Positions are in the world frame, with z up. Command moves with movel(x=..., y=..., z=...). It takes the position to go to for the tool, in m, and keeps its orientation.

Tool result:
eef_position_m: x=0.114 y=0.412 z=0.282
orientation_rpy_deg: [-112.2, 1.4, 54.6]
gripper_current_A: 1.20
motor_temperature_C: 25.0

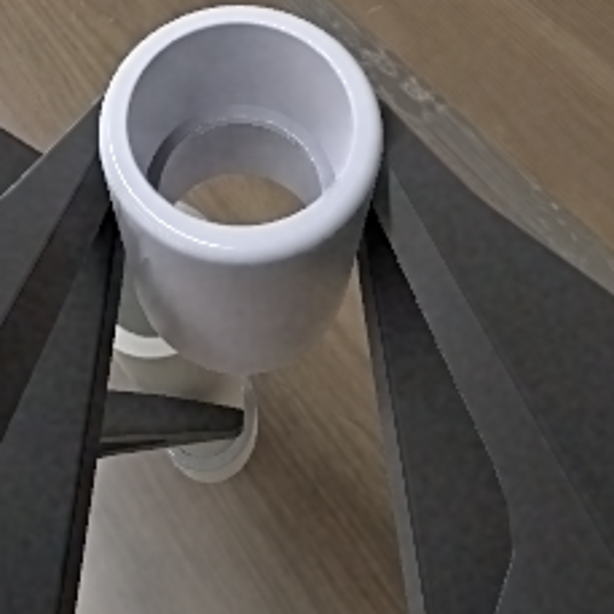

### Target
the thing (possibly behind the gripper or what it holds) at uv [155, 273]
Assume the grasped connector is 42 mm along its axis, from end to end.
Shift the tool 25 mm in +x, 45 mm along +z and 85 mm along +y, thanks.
movel(x=0.139, y=0.497, z=0.327)
